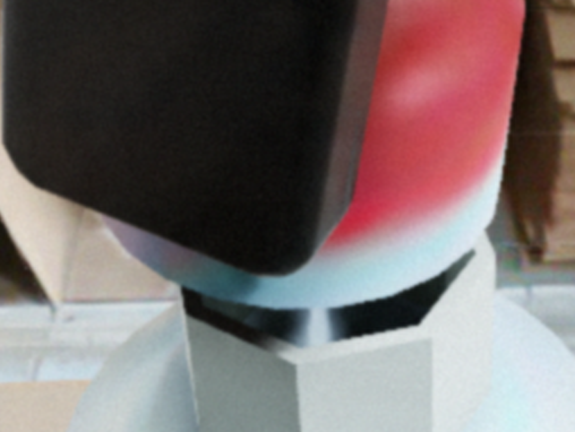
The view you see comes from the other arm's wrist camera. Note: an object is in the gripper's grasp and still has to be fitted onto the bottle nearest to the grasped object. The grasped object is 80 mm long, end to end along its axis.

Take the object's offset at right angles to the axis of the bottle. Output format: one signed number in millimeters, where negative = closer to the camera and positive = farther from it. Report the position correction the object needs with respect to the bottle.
-1.0
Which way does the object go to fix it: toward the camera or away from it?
Toward the camera, 1.0 mm.
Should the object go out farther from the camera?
No
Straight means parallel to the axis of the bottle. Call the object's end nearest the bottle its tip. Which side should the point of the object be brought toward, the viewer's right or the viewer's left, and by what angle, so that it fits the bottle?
The viewer's right, 6°
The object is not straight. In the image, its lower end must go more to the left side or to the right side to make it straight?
right
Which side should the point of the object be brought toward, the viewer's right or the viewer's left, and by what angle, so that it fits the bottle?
The viewer's right, 6°
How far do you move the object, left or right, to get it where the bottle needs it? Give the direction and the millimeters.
1.8 mm right
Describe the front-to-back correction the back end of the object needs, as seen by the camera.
Leaning toward the camera
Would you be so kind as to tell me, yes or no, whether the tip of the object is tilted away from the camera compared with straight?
No
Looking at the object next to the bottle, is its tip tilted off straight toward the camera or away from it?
Its tip is tilted off toward the camera.
